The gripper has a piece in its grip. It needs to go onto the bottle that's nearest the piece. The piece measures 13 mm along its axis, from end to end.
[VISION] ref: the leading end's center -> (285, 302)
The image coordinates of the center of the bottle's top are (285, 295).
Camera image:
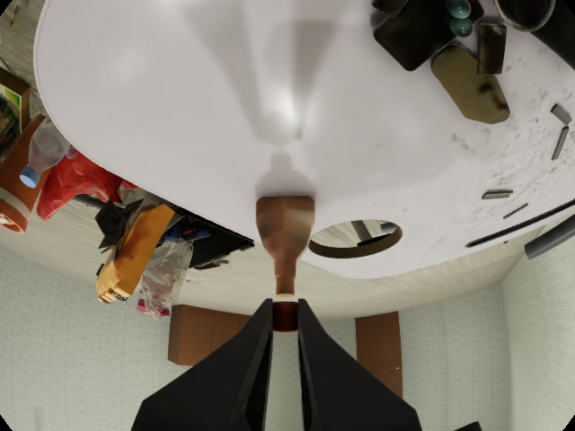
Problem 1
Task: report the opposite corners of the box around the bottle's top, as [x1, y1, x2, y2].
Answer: [276, 293, 294, 297]
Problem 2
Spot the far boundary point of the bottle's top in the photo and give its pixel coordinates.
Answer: (285, 297)
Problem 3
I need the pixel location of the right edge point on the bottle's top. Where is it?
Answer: (294, 295)
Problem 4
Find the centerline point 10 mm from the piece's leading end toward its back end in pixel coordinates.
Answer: (285, 323)
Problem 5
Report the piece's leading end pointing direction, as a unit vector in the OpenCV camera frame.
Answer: [0.00, -0.95, 0.31]
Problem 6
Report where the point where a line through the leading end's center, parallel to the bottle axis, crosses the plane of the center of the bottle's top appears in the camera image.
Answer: (285, 291)
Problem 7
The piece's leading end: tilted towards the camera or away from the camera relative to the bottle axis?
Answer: Towards
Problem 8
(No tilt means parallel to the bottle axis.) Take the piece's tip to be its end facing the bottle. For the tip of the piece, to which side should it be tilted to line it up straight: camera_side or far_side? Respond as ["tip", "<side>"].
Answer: ["tip", "far_side"]
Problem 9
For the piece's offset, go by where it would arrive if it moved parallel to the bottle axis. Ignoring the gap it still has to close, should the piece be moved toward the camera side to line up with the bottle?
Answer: No
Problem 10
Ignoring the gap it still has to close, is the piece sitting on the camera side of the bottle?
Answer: Yes
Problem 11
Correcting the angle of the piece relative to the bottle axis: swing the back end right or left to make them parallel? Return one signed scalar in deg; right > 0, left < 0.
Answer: 0
